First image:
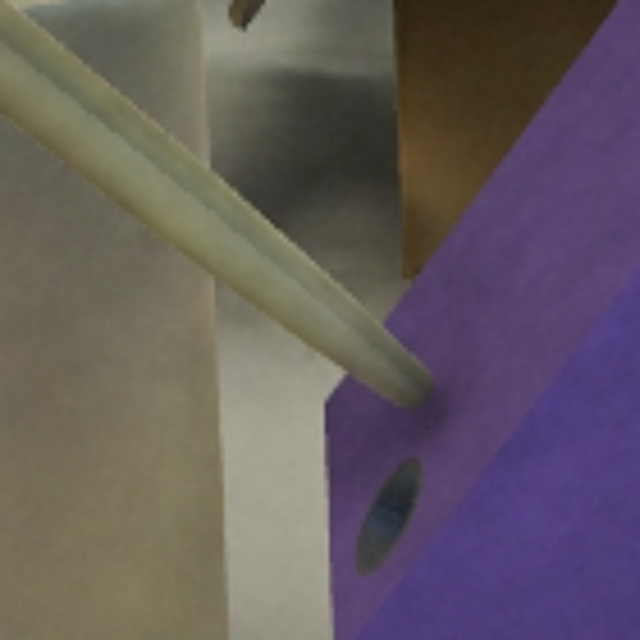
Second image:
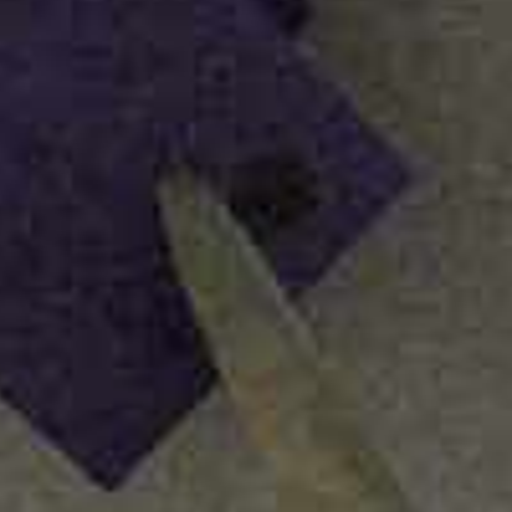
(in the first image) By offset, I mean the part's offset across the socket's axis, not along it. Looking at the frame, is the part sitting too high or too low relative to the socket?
Too high

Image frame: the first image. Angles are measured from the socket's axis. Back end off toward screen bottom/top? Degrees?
Toward screen top, 11°

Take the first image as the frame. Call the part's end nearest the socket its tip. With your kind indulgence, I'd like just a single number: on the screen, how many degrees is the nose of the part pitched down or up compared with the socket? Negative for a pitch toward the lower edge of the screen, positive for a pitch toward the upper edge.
-11°

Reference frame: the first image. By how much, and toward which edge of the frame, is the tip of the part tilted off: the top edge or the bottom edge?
11° toward the bottom edge
